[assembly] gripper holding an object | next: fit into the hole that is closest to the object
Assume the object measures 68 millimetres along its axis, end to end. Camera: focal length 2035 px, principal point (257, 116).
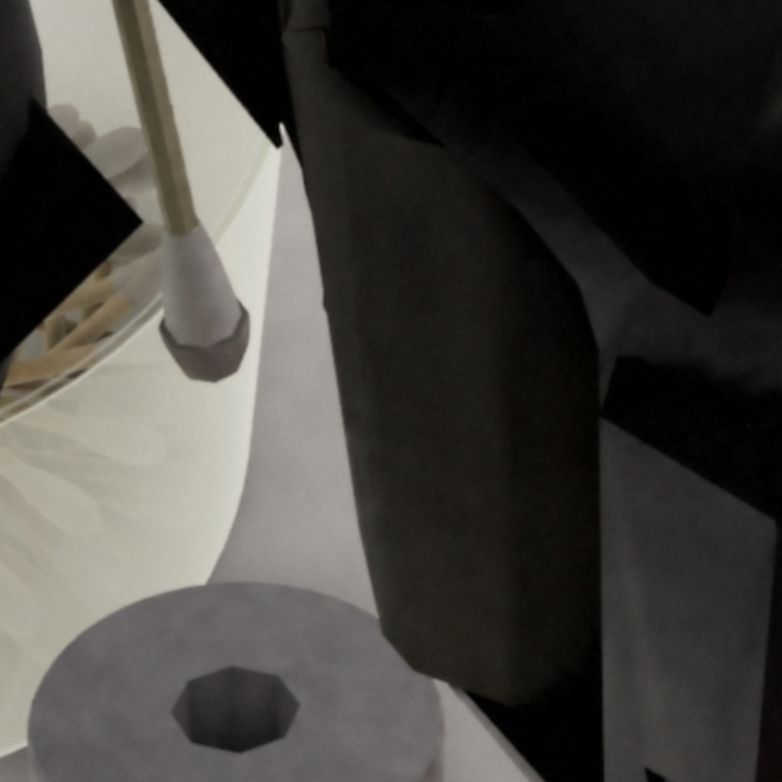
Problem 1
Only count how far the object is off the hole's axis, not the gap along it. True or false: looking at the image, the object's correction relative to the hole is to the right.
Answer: True

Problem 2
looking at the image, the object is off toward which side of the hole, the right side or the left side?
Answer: the left side

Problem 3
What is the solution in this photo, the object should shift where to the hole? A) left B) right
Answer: B

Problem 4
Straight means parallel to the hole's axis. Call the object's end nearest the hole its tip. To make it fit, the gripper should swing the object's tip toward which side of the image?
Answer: Left

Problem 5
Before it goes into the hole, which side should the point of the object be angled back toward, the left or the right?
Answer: It should be angled back toward the left.

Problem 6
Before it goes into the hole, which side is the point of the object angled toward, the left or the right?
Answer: It's angled toward the right.

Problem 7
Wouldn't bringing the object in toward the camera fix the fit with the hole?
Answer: Yes

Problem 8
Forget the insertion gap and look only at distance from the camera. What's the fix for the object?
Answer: Move it toward the camera.

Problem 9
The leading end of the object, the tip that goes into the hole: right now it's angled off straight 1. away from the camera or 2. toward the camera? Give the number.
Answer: 1
